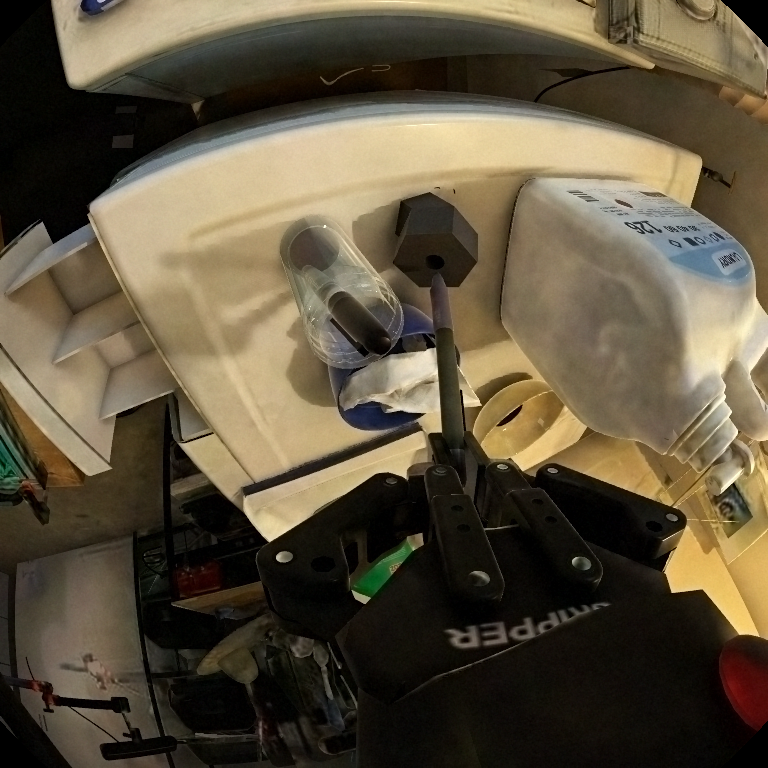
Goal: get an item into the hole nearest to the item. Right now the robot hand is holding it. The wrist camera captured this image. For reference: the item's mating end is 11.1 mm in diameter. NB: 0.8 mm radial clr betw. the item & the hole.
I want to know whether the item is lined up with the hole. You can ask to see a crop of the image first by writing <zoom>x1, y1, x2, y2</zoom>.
<zoom>390, 220, 490, 320</zoom>
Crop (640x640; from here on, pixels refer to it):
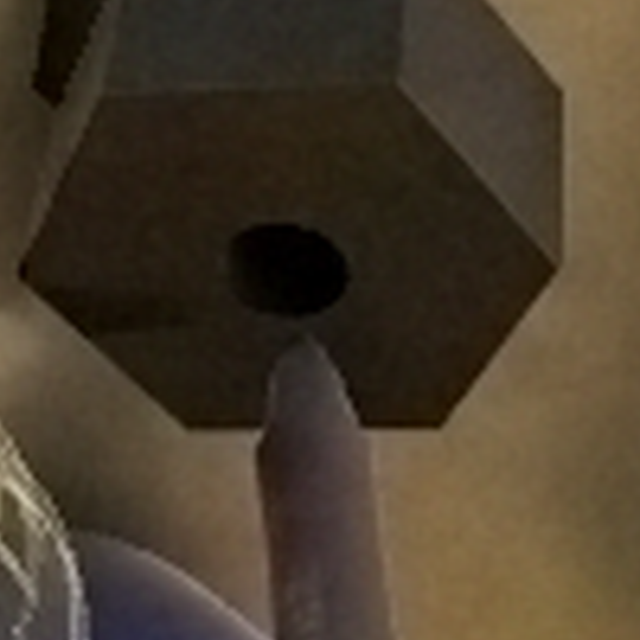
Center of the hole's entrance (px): (284, 271)
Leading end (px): (299, 340)
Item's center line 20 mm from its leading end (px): (317, 485)
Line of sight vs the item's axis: 43 degrees
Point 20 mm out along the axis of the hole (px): (265, 416)
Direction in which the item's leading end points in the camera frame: [0.01, -0.87, 0.49]
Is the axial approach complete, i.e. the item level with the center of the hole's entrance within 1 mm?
No
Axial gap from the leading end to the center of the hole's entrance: 6 mm
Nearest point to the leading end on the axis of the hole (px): (279, 312)
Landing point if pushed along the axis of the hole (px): (304, 299)
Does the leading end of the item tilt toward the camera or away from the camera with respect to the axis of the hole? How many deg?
3 degrees away
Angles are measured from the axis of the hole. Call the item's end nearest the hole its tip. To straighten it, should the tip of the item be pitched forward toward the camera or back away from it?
The tip should be pitched forward toward the camera.
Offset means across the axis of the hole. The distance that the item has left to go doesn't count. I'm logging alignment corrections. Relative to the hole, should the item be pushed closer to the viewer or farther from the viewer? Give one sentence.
It should be pushed closer to the viewer.
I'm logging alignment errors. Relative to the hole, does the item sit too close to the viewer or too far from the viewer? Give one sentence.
It sits too far from the viewer.
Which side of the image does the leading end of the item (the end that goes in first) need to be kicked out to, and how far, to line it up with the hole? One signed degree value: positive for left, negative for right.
-9°
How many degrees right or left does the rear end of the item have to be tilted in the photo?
9° left.
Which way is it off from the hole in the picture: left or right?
Right
